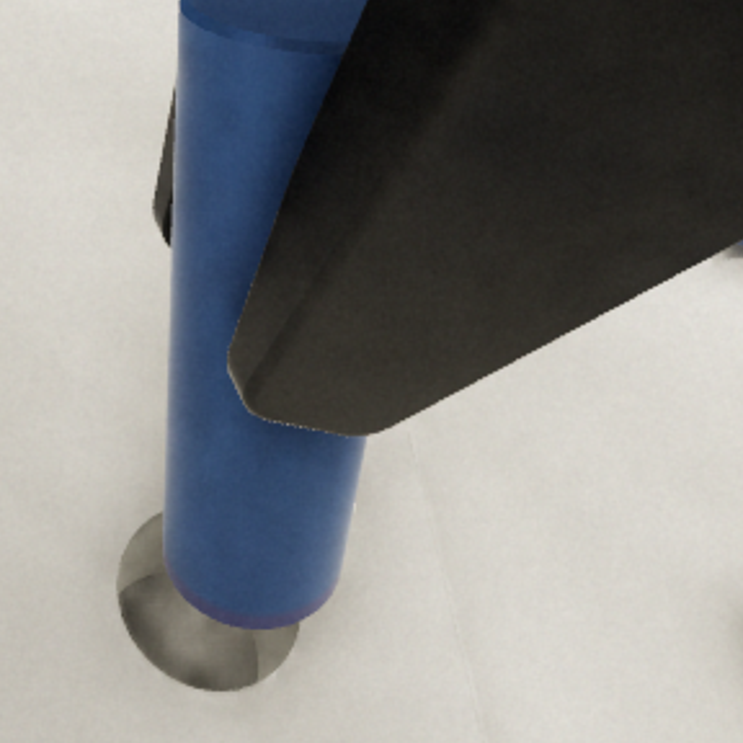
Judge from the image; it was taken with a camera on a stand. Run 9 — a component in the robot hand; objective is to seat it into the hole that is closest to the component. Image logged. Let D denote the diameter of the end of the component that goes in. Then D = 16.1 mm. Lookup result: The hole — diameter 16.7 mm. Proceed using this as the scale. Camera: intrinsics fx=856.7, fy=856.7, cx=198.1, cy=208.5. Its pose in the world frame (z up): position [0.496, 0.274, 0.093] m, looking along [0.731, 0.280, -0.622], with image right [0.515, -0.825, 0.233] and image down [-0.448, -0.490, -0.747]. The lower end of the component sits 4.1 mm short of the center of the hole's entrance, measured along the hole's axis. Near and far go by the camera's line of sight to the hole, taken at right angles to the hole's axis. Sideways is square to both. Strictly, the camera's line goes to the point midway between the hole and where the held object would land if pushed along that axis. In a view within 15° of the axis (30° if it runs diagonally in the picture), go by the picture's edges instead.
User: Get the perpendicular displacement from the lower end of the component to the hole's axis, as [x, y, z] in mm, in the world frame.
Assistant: [-3.1, 1.3, 0.0]

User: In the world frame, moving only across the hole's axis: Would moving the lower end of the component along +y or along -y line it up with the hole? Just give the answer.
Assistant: +y

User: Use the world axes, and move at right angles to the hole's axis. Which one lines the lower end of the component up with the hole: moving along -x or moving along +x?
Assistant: -x

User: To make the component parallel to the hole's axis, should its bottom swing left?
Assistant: Yes

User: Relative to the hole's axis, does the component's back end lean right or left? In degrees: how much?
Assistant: Left, 14.2 degrees

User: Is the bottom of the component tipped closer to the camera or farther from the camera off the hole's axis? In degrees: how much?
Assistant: Closer, 3.2 degrees

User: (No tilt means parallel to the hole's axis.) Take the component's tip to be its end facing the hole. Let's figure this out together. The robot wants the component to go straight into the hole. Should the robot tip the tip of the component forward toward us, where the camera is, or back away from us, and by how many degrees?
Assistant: Back away from us, 3.2 degrees.

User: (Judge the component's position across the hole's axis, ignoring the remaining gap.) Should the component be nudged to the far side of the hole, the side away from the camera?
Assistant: No

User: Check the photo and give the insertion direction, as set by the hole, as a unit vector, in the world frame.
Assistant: [0.00, 0.00, -1.00]

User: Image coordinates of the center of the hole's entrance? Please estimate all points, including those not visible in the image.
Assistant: [210, 589]

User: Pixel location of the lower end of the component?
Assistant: [251, 549]

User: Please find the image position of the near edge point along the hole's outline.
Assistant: [165, 673]

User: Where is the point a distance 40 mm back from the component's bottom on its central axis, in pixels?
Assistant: [294, 147]

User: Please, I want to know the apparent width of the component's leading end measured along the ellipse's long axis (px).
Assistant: 181 px

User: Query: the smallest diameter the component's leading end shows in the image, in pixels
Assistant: 151 px

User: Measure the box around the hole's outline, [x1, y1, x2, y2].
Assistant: [118, 504, 300, 689]

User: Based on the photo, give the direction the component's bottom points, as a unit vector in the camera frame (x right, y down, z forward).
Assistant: [-0.04, 0.86, 0.51]

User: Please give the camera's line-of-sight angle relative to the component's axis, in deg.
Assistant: 38.2 degrees

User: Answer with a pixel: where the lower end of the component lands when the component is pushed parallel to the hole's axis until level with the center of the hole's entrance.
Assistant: [239, 571]

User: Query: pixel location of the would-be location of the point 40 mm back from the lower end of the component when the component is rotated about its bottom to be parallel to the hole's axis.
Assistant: [432, 217]
